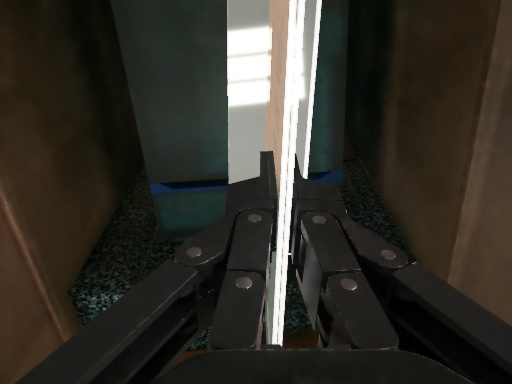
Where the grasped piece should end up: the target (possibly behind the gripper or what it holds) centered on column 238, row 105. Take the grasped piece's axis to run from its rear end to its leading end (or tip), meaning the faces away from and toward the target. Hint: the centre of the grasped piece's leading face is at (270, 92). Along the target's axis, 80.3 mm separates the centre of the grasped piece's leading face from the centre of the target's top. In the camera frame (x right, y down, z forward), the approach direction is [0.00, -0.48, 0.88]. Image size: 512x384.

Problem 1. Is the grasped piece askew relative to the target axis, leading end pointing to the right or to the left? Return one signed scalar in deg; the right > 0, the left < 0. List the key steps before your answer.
Leading end at (270, 92)
50 mm back along its center line: (274, 120)
If it were straight, that would be at (274, 124)
The difference has a component of 1.0 px to the left
At about 2.37 px/mm, that's 1.0 / 2.37 = 0.4 mm
Its rear end leans asin(0.4 / 50) = 0° that way
Answer: 0
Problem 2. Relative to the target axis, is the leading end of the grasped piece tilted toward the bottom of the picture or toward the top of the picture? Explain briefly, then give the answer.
Leading end at (270, 92)
50 mm back along its center line: (274, 120)
If it were straight, that would be at (274, 124)
The difference has a component of 4.1 px toward the top of the picture
At about 2.27 px/mm, that's 4.1 / 2.27 = 1.8 mm
Its rear end leans asin(1.8 / 50) = 2° that way, so its leading end points toward the bottom of the picture
Answer: down
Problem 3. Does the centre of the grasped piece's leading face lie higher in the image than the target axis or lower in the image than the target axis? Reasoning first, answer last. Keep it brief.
Leading end at (270, 92), target at (238, 105)
Gap along the axis ≈ 80.3 mm
Pushed straight on, it lands at (267, 61)
Its miss has a component of 43.2 px toward the top of the picture
Scale that way ≈ 1.4 px/mm
Offset = 43.2 / 1.4 = 30.9 mm
Answer: higher
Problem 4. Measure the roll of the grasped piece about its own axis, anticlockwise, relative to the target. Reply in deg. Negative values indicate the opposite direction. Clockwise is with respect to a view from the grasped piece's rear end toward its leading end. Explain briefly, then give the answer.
Across its leading end, its midline runs from (228, 92) to (313, 93)
Matched to the target, that would run from (228, 95) to (313, 90)
So it's rolled about 5° clockwise
Answer: -5
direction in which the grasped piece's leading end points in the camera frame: [0.01, -0.45, 0.90]
